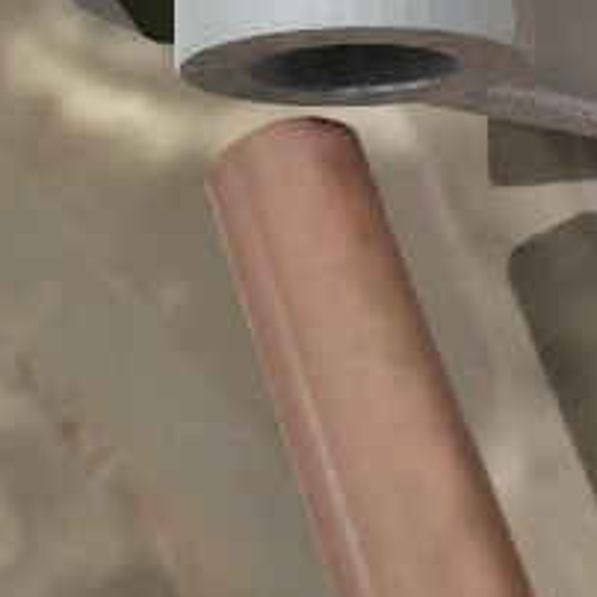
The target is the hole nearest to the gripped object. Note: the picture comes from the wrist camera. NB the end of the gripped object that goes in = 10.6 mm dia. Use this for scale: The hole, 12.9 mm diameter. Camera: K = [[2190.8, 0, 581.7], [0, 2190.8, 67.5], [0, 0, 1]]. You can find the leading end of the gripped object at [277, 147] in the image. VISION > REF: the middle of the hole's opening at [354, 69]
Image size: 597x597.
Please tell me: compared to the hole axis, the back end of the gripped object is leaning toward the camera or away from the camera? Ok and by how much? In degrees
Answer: 14 deg toward
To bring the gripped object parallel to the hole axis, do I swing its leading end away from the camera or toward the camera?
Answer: toward
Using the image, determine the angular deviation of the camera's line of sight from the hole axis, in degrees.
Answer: 77
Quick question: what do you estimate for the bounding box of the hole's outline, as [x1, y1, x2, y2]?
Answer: [248, 44, 460, 93]
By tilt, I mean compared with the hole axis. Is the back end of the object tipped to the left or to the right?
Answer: right
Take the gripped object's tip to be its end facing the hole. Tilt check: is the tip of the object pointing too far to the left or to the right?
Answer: left
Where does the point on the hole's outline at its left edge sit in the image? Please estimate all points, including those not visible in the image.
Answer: [246, 72]
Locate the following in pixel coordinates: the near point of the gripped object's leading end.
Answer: [270, 114]
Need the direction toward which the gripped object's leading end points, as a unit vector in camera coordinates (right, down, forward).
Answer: [-0.36, -0.85, 0.40]
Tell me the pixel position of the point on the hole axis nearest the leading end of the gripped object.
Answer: [356, 136]
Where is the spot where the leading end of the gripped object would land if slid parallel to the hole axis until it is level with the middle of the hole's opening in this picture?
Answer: [276, 81]
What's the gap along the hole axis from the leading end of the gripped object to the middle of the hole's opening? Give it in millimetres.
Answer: 4 mm
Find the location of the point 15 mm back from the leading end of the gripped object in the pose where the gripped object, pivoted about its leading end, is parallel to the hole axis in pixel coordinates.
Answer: [281, 392]
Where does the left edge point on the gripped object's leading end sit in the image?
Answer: [200, 170]
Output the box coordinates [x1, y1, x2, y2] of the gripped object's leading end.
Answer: [200, 106, 353, 186]
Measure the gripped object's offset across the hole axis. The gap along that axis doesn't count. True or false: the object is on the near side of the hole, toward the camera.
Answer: False
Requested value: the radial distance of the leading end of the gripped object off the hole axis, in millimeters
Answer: 6
